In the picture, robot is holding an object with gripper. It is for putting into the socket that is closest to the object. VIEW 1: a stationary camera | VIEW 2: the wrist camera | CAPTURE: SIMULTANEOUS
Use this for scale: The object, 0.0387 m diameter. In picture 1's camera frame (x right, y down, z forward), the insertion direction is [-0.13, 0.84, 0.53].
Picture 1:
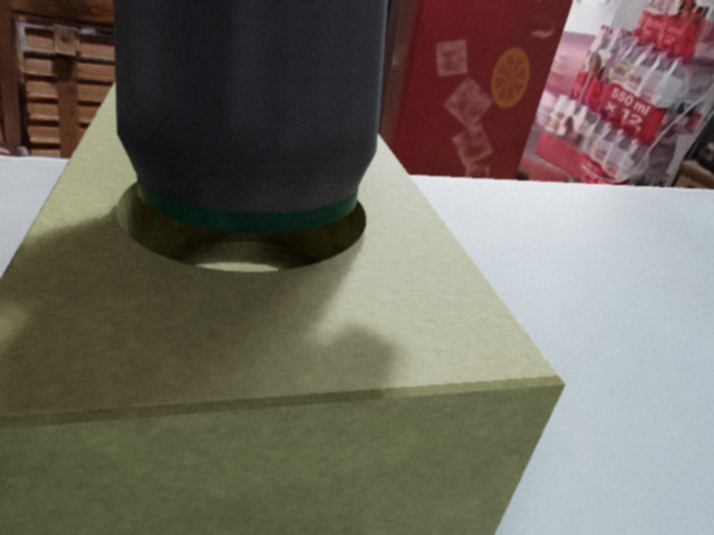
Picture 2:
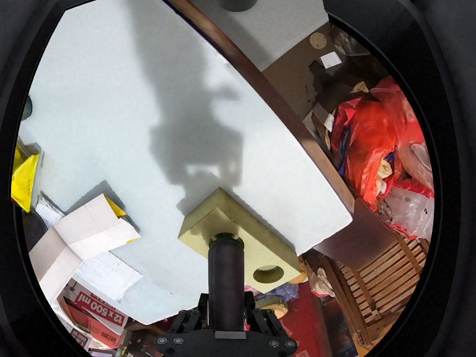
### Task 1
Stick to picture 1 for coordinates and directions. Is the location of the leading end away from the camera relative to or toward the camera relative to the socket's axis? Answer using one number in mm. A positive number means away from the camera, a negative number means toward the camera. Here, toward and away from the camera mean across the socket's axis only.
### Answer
0

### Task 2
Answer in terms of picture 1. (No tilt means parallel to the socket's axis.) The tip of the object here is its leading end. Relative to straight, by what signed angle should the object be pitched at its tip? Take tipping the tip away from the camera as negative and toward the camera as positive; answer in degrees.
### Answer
-4°

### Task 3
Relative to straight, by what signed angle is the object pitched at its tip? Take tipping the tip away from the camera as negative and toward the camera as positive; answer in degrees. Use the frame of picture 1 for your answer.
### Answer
+4°
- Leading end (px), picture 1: (251, 188)
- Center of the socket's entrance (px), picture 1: (247, 205)
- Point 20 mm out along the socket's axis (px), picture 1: (250, 81)
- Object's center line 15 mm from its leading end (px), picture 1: (254, 94)
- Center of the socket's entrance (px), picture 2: (226, 245)
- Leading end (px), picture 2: (226, 248)
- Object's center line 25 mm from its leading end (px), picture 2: (226, 266)
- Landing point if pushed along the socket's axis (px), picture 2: (226, 246)
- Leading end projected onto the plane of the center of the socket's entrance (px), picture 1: (251, 204)
